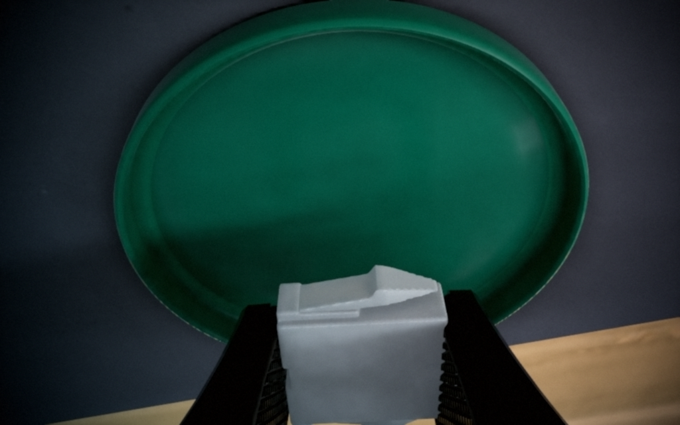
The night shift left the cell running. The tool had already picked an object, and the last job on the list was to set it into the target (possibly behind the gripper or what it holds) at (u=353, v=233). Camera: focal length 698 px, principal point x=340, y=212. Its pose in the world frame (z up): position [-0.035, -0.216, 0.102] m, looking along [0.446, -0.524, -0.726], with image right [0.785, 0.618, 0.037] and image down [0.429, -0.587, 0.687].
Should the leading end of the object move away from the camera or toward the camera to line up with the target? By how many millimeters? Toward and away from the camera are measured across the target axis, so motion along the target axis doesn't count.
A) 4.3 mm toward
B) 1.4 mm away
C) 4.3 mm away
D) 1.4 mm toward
A
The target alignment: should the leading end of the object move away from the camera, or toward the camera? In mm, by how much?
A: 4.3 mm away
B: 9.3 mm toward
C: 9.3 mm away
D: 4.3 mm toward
D
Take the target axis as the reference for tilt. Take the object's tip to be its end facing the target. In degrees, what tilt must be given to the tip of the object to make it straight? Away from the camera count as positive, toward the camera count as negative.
-11.5°
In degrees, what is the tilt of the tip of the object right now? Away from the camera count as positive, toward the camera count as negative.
+11.5°
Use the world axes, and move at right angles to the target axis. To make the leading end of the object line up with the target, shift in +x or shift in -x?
-x
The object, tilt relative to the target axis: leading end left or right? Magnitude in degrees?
Right, 1.0°
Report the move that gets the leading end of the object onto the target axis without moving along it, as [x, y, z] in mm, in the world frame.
[-3.2, 2.9, 0.0]
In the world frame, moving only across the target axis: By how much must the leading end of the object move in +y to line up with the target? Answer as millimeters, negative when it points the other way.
2.9
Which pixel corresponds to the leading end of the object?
x=363, y=335
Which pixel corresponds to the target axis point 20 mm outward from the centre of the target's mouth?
x=359, y=317
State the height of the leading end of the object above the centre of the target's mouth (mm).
20.5 mm
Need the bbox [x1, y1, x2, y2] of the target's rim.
[122, 29, 581, 362]
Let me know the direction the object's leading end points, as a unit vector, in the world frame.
[0.15, -0.14, -0.98]
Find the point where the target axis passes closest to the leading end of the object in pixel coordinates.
x=359, y=320
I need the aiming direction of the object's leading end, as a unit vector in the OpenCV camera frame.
[-0.01, -0.53, 0.85]
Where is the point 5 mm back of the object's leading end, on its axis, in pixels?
x=364, y=356
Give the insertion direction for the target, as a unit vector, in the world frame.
[0.00, 0.00, -1.00]
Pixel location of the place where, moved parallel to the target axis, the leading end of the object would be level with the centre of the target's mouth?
x=356, y=248
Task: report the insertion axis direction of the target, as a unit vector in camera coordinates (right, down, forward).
[-0.04, -0.69, 0.73]
